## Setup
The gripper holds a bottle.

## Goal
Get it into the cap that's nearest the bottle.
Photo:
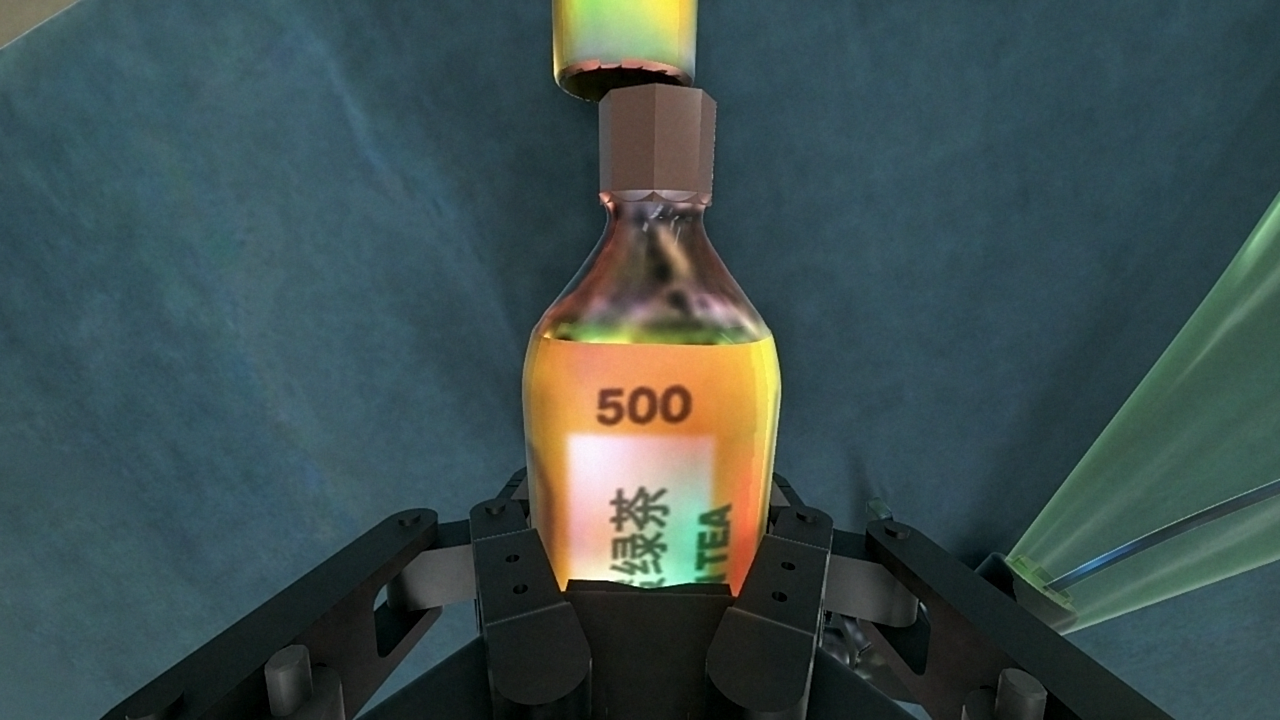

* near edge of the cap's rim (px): [622, 66]
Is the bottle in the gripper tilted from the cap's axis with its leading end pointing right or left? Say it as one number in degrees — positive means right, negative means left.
0
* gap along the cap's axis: 3.5 mm
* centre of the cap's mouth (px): [624, 88]
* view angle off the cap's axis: 75 degrees
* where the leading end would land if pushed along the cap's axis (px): [657, 85]
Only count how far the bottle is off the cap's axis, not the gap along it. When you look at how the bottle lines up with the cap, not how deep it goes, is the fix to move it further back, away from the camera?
Yes
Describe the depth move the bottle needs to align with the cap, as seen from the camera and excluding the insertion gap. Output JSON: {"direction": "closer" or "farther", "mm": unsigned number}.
{"direction": "farther", "mm": 2.6}
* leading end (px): [657, 102]
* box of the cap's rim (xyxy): [564, 67, 685, 104]
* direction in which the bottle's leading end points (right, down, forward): [0.01, -0.96, -0.27]
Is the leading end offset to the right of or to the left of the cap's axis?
right
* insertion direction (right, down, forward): [0.02, -0.96, -0.28]
